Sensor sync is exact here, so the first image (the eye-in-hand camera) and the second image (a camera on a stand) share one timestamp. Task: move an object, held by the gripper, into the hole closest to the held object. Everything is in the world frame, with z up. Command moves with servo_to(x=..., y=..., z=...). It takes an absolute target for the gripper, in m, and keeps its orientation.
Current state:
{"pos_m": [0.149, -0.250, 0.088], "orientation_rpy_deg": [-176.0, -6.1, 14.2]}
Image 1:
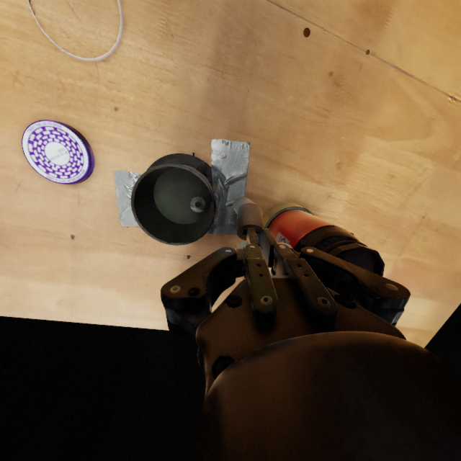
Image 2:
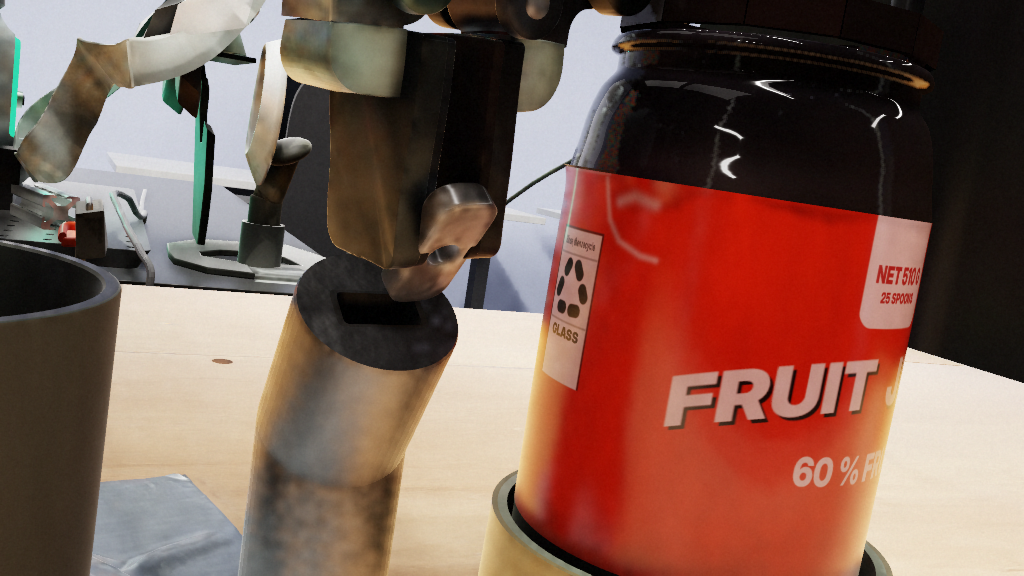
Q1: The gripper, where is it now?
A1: [0.149, -0.250, 0.088]
